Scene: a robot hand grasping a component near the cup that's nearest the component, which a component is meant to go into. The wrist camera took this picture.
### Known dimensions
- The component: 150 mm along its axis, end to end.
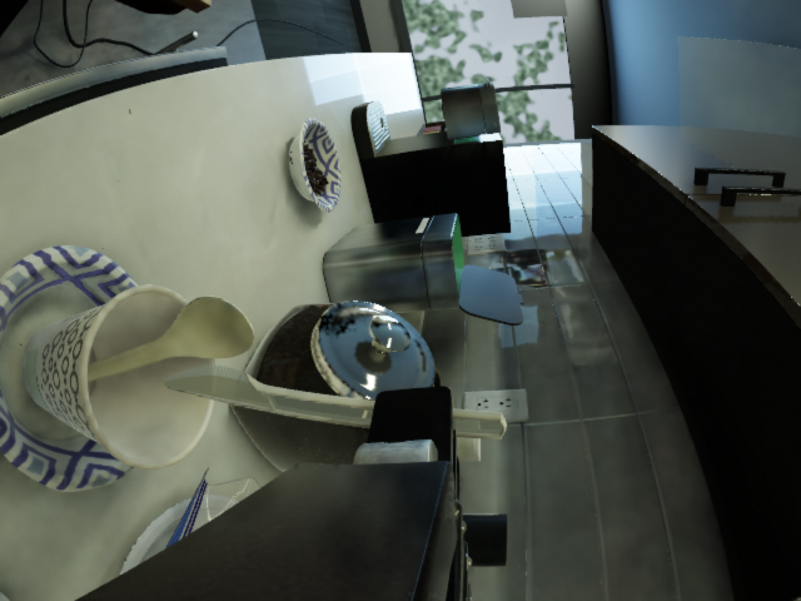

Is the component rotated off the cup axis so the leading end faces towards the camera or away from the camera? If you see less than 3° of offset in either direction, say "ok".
away
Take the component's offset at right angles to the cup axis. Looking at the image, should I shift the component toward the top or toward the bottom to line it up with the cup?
Shift it toward the top of the image.
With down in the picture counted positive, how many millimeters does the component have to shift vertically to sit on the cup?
-2 mm
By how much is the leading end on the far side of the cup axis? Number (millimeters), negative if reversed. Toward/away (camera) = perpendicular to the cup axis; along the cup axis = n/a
0
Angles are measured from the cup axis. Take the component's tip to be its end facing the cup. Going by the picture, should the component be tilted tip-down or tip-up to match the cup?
tip-down
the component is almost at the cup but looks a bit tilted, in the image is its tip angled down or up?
its tip is angled up.
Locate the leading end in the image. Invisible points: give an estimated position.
(163, 383)
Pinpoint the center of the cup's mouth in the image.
(159, 378)
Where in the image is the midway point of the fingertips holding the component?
(418, 414)
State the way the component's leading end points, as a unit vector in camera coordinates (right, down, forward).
[-0.94, 0.00, 0.35]
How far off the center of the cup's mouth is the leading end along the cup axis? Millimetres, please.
3 mm
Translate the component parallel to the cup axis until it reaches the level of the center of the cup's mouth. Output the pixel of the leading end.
(159, 382)
